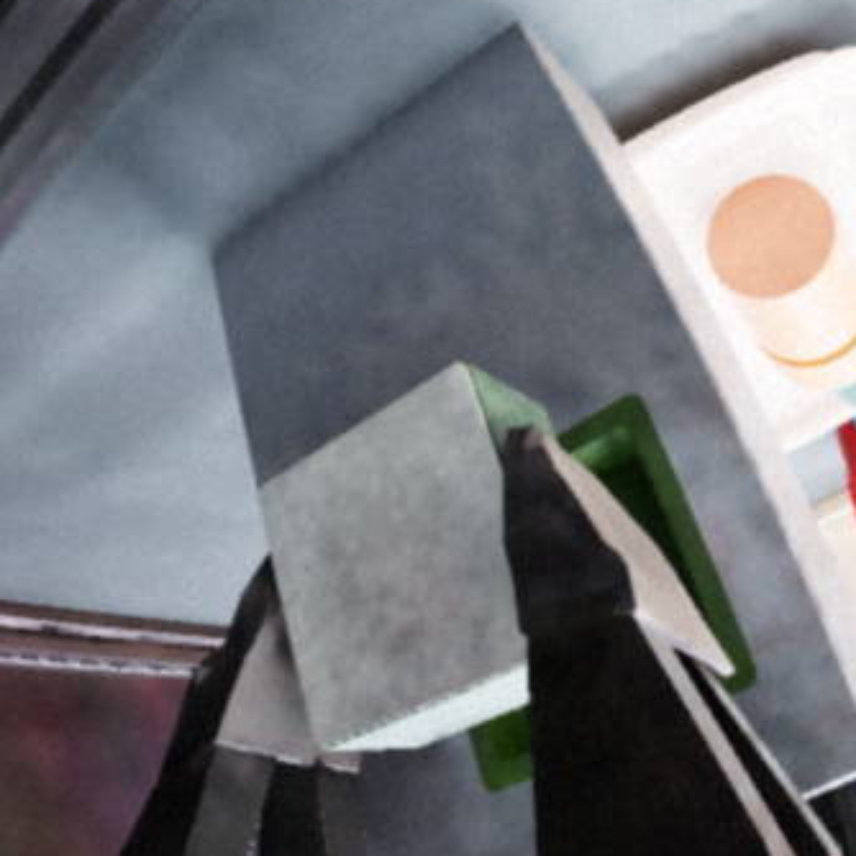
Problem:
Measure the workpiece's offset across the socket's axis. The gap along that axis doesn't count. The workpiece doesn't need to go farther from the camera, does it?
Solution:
No, it doesn't.
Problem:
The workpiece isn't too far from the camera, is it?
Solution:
Yes, it is.
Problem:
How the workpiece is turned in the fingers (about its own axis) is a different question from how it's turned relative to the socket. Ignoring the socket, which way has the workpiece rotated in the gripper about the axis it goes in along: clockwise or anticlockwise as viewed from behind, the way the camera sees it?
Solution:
anticlockwise
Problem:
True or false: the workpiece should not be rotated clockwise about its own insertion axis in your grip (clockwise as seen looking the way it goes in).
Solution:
False
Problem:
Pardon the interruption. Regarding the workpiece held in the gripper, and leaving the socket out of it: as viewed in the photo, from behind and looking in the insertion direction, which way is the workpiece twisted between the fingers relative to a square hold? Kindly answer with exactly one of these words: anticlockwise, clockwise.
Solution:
anticlockwise
